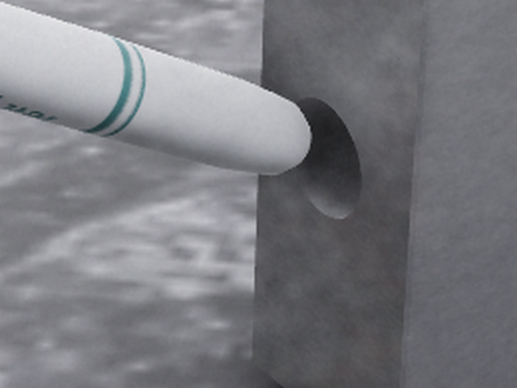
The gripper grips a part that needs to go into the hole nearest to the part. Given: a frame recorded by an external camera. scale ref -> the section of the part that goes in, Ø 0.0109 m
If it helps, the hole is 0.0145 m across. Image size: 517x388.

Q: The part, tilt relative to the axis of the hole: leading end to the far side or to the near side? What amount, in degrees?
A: far side, 20°
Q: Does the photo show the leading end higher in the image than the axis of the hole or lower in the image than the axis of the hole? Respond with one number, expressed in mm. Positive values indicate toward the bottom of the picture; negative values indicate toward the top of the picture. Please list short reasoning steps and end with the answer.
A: Leading end at (294, 142), hole at (323, 158)
Gap along the axis ≈ 3.3 mm
Pushed straight in, it lands at (317, 135)
Its miss has a component of 23.5 px toward the top of the picture
Scale that way ≈ 8.64 px/mm
Offset = 23.5 / 8.64 = 2.7 mm
Answer: -2.7
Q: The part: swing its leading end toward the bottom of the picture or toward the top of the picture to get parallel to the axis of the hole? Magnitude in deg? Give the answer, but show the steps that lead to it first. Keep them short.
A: Leading end at (294, 142)
30 mm back along its center line: (109, 86)
If it were straight, that would be at (74, 214)
The difference has a component of 109.1 px toward the top of the picture
At about 9.05 px/mm, that's 109.1 / 9.05 = 12.1 mm
Its tail end leans asin(12.1 / 30) = 24° that way, so its leading end points toward the bottom of the picture
Answer: up, 24°
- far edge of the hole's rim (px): (292, 168)
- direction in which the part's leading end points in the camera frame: [0.75, 0.21, 0.63]
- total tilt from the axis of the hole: 31°
